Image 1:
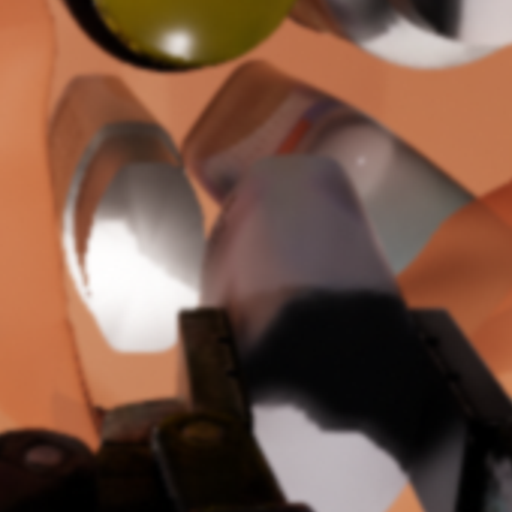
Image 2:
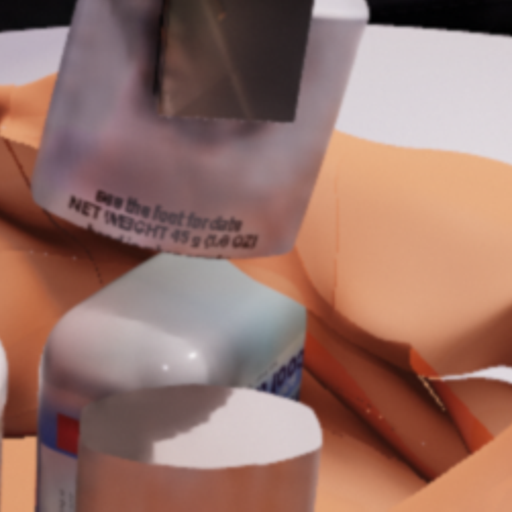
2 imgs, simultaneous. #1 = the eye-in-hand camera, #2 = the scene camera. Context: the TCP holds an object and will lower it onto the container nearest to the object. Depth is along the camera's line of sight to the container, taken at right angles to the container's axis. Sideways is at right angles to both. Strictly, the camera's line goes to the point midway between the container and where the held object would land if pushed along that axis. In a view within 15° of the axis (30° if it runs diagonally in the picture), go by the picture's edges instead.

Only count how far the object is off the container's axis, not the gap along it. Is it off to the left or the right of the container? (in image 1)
right
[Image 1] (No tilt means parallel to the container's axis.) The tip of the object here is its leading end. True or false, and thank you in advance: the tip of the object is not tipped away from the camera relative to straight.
True
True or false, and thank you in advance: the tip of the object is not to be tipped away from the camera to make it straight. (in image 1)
False
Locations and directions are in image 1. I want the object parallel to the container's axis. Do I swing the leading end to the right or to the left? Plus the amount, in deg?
Left, 10 degrees
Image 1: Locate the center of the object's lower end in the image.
(283, 276)
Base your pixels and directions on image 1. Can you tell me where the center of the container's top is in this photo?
(147, 260)
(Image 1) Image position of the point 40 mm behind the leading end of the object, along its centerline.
(321, 409)
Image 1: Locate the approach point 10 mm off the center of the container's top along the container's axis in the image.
(154, 276)
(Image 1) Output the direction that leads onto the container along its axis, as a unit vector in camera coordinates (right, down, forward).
[-0.06, -0.35, 0.93]
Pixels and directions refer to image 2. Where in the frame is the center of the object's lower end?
(163, 207)
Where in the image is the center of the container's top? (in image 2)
(200, 423)
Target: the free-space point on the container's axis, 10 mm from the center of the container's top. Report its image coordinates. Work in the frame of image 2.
(205, 371)
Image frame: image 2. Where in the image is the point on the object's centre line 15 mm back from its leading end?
(185, 132)
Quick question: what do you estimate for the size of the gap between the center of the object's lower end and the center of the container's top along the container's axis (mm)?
30.6 mm
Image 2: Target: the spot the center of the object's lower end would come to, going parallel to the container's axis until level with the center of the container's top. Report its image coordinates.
(153, 361)
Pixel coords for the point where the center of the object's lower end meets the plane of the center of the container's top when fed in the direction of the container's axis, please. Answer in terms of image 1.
(244, 227)
